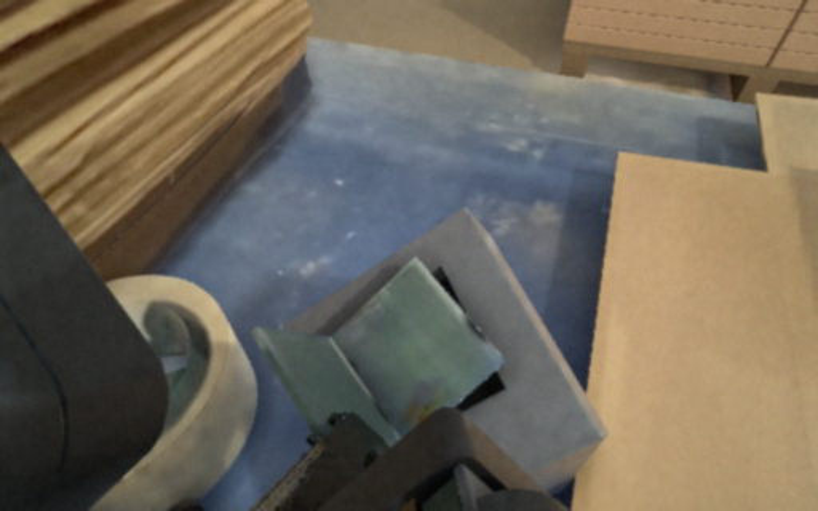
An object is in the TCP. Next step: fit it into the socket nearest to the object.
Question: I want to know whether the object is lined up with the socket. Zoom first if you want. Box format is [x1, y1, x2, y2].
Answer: [270, 151, 630, 511]
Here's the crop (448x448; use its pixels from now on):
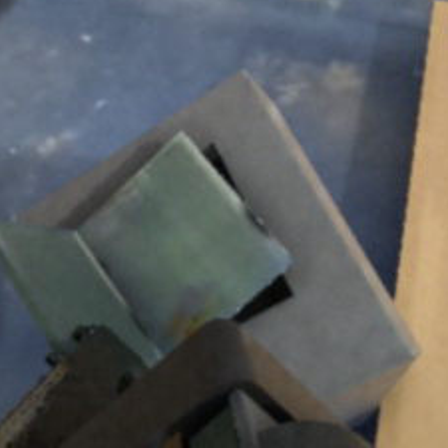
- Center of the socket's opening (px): (182, 254)
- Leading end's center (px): (176, 248)
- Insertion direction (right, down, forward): [0.41, 0.27, 0.87]
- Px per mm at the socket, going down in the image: 3.8
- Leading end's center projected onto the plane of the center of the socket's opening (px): (183, 249)
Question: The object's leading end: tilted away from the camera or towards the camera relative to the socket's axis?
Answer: Away
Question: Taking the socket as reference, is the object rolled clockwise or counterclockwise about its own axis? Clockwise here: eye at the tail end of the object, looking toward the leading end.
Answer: Counterclockwise
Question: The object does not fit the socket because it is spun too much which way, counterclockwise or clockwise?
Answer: counterclockwise
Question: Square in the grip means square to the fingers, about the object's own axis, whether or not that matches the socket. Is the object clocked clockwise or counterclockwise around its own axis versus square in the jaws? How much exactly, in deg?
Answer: Counterclockwise, 1.2°
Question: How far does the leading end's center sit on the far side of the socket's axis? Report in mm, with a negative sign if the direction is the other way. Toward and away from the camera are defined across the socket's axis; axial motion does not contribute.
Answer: -0.1
